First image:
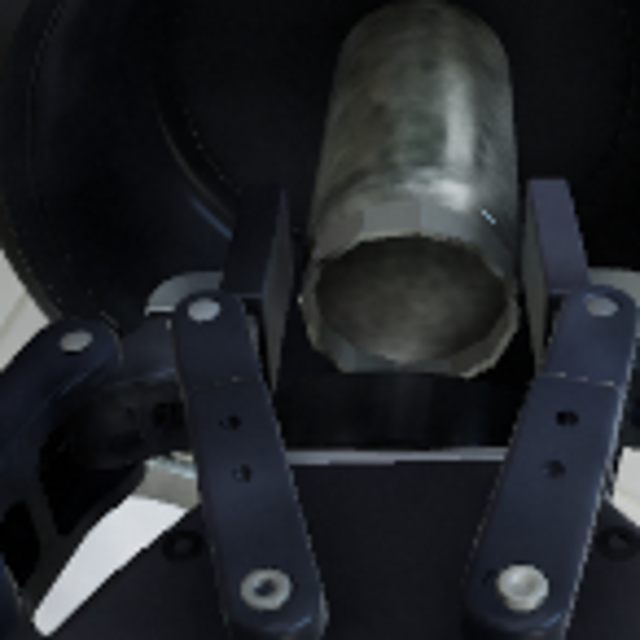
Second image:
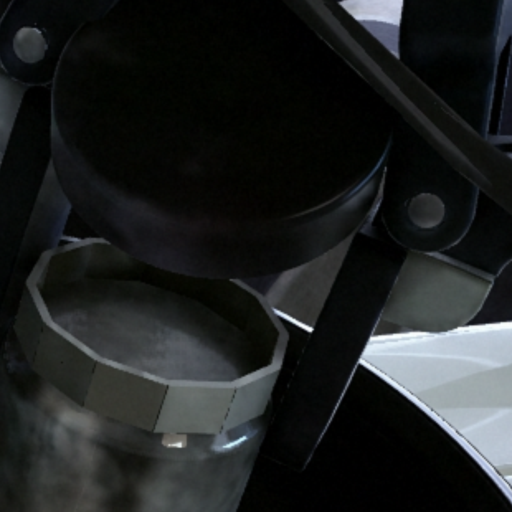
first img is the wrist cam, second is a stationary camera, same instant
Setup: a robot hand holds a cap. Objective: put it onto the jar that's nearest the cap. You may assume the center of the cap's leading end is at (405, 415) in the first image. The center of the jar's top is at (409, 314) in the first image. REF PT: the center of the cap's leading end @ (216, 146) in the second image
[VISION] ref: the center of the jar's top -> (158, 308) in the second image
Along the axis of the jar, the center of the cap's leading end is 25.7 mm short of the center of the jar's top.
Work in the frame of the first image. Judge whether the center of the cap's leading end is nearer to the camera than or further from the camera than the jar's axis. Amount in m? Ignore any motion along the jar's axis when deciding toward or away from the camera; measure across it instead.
0.0016 m nearer
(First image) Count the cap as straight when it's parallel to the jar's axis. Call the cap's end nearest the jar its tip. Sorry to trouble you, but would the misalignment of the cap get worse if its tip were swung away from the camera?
No
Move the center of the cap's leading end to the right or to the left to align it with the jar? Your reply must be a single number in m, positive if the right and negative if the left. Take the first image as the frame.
-0.0003
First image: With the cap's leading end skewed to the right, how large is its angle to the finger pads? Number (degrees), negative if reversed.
+3
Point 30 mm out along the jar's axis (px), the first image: (401, 442)
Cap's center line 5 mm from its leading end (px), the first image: (403, 445)
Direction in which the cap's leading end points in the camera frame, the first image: [0.07, -0.96, 0.28]
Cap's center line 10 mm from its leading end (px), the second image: (224, 95)
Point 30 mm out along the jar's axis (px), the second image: (219, 120)
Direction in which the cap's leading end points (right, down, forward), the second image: [0.00, 0.53, 0.85]
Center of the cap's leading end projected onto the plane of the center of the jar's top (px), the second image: (164, 305)
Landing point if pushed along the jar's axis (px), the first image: (411, 307)
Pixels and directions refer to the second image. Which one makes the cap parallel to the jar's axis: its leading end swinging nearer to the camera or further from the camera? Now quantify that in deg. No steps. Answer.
26° nearer
